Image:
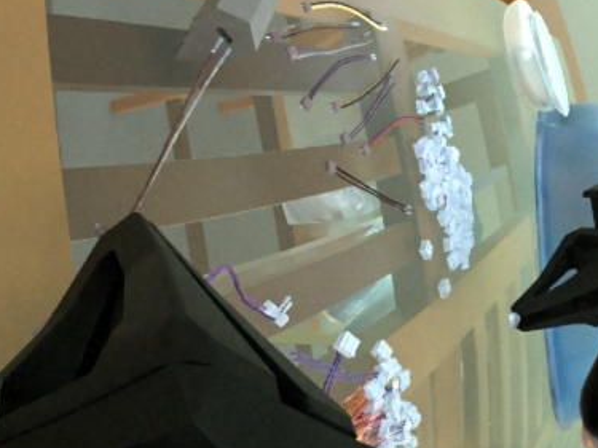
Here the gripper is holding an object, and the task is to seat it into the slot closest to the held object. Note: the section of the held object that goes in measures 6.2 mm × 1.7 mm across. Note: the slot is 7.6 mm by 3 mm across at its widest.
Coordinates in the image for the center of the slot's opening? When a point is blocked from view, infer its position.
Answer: (224, 35)
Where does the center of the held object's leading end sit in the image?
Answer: (225, 42)
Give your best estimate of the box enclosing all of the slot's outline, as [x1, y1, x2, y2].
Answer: [215, 26, 232, 43]
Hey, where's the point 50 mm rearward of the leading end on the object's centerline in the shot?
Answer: (158, 160)
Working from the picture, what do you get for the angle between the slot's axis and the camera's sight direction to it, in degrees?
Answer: 45.2 degrees
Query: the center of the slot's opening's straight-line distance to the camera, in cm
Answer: 18.1 cm
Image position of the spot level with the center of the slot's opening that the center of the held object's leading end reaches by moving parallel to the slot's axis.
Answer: (228, 37)
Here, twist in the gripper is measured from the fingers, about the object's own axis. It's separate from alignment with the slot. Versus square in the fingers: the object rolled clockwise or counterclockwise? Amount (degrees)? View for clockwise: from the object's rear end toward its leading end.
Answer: Can't tell exactly from this view: somewhere between 24.0 degrees clockwise and 6.0 degrees counterclockwise. A closer look or another angle would help.
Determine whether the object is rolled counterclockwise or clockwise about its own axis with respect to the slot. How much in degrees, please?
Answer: Unclear from this view: probably between 13.0 degrees clockwise and 17.0 degrees counterclockwise. A closer look or another angle would help.
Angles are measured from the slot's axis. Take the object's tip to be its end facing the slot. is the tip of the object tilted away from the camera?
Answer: no
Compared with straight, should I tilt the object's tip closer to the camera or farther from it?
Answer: Farther from the camera.
